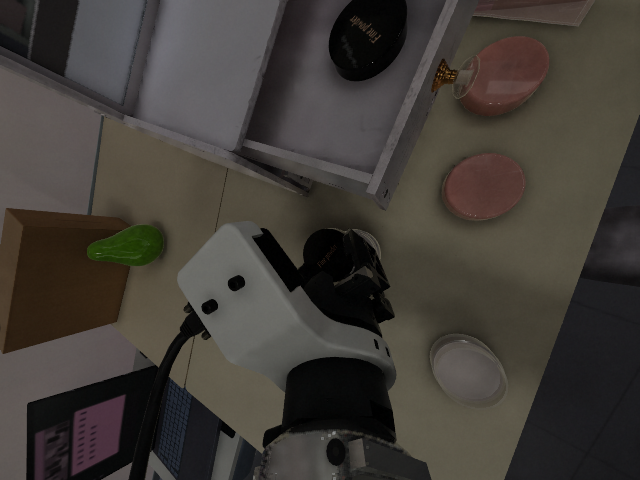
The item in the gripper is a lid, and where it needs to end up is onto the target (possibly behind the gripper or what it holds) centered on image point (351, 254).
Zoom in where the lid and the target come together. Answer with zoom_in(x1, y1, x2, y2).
zoom_in(280, 190, 420, 330)
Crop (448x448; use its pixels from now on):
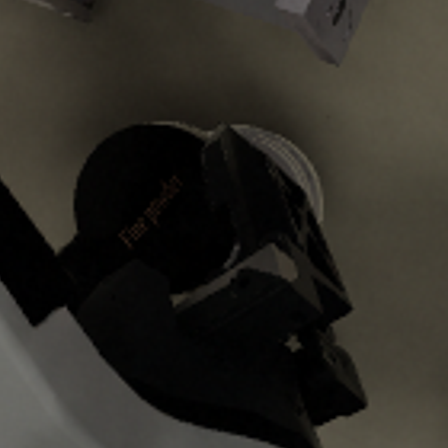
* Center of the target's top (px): (229,207)
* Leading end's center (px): (164,204)
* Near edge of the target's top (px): (308,191)
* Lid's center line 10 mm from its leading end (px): (153,210)
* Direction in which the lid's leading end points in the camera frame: [0.36, -0.10, 0.93]
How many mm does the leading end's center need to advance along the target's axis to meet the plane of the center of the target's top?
Unclear from nearly end-on: roughly 0 to 20 mm. A side view would settle it.
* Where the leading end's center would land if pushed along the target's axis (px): (170,203)
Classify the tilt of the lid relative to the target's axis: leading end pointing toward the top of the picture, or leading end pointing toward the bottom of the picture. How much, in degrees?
6° up
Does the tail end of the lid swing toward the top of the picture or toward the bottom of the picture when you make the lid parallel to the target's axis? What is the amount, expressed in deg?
6° up
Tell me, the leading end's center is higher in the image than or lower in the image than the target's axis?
Higher
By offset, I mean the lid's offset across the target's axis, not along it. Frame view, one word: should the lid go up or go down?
down
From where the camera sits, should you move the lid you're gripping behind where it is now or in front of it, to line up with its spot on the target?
In front
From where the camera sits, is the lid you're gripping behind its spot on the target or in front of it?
Behind
